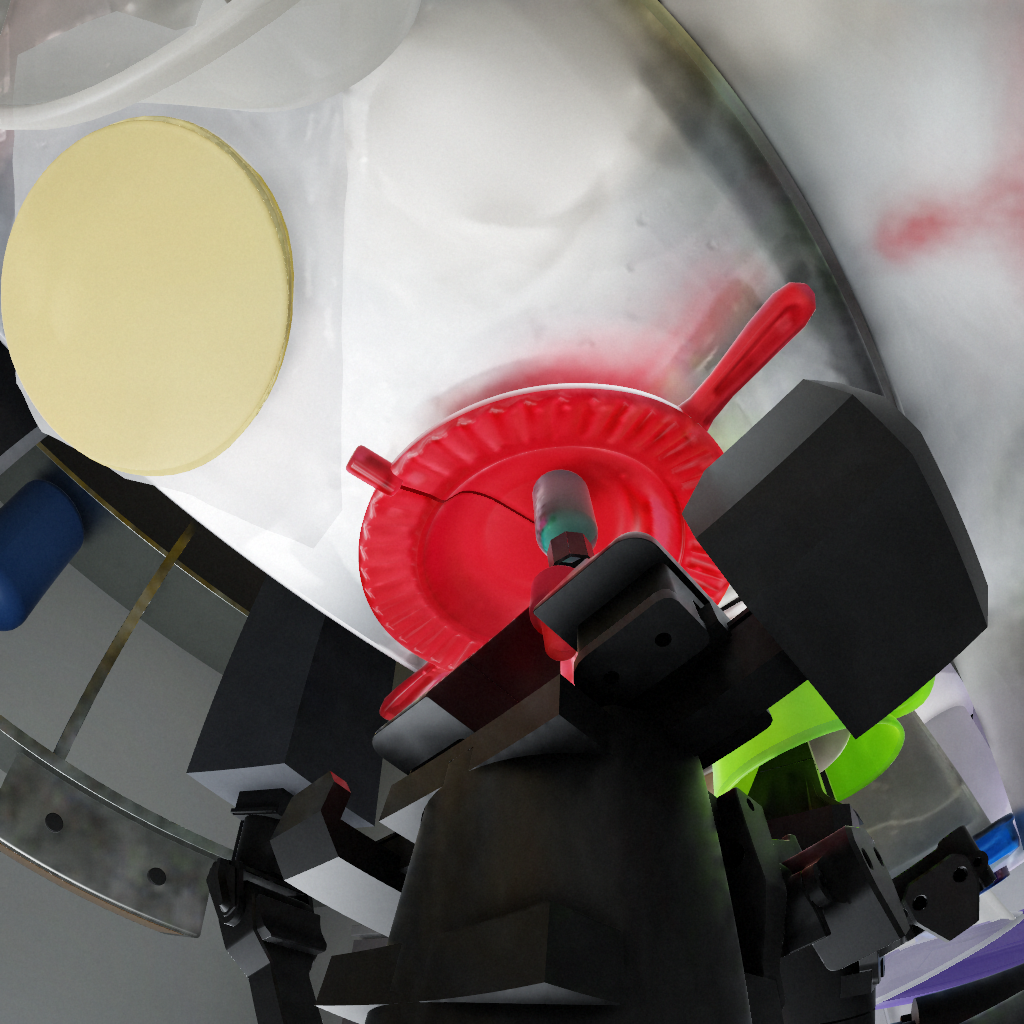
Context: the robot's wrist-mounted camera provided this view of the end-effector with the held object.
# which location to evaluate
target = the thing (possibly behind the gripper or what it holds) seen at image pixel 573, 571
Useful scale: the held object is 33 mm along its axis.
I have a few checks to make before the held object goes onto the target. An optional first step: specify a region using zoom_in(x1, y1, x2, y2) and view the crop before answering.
zoom_in(460, 480, 670, 690)
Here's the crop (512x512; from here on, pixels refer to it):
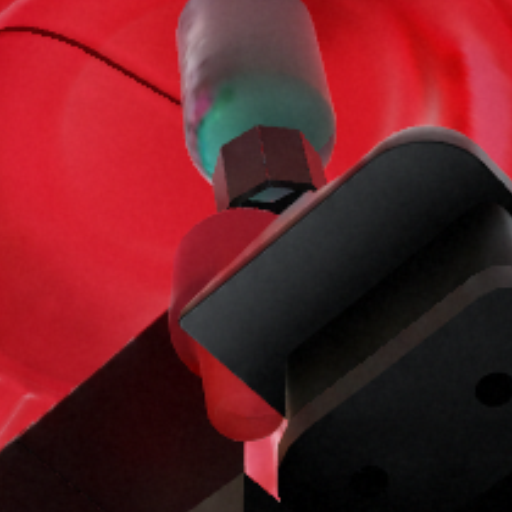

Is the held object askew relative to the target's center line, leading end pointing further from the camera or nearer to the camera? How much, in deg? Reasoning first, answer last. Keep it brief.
Leading end at (247, 267)
30 mm back along its center line: (253, 396)
If it were straight, that would be at (273, 427)
The difference has a component of 30.2 px nearer to the camera
At about 5.11 px/mm, that's 30.2 / 5.11 = 5.9 mm
Its back end leans asin(5.9 / 30) = 11° that way, so its leading end points further from the camera
=> Further, 11°

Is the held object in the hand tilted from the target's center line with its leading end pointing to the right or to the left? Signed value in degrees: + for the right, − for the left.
3

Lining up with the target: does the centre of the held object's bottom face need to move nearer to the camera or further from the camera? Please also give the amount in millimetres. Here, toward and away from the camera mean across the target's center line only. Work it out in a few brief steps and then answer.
Leading end at (247, 267), target at (277, 224)
Gap along the axis ≈ 6.0 mm
Pushed straight on, it lands at (243, 240)
Its miss has a component of 9.8 px further from the camera
Scale that way ≈ 5.07 px/mm
Offset = 9.8 / 5.07 = 1.9 mm
=> Nearer, 1.9 mm
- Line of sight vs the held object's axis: 32°
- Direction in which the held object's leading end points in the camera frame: [0.06, -0.40, 0.91]
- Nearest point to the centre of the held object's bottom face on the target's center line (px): (283, 251)
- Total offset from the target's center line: 5.7 mm
